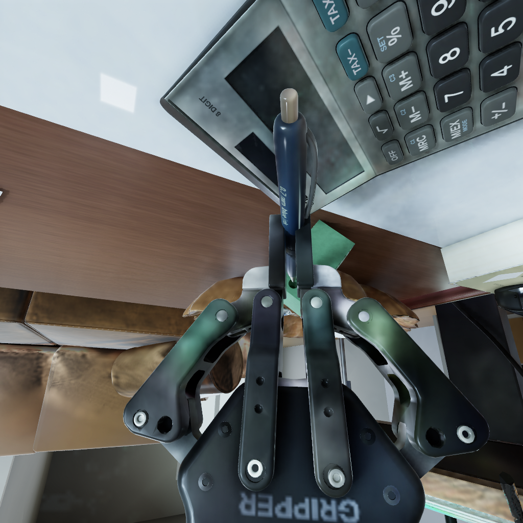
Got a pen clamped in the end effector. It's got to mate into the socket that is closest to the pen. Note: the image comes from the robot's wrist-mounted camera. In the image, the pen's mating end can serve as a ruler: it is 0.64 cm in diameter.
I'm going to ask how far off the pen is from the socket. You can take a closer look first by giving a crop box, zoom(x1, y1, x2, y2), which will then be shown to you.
zoom(240, 240, 340, 340)
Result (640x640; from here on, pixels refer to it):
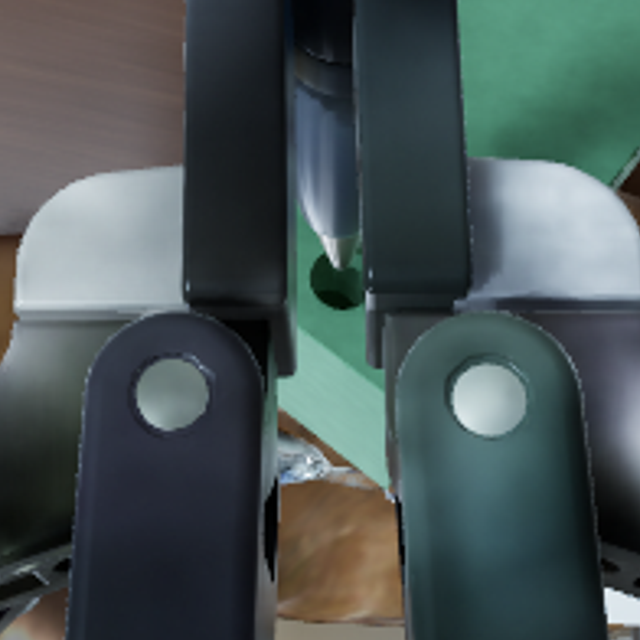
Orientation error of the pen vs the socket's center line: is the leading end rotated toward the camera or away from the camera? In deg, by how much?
toward, 1°
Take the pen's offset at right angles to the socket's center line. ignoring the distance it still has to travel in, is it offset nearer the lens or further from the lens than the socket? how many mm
further from the lens, 1.5 mm
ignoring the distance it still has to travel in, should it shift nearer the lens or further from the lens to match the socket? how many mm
nearer the lens, 1.5 mm
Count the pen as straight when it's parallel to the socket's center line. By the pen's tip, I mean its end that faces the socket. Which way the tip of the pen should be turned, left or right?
It should be turned to the left.
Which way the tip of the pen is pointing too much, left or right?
It points too much to the right.
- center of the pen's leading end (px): (341, 263)
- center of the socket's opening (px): (341, 279)
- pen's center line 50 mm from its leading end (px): (342, 63)
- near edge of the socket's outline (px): (332, 308)
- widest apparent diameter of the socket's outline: 65 px
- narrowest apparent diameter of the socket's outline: 60 px
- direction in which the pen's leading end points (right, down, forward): [0.10, 0.41, 0.90]
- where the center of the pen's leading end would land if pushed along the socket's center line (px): (340, 265)
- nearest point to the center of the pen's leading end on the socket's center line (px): (342, 276)
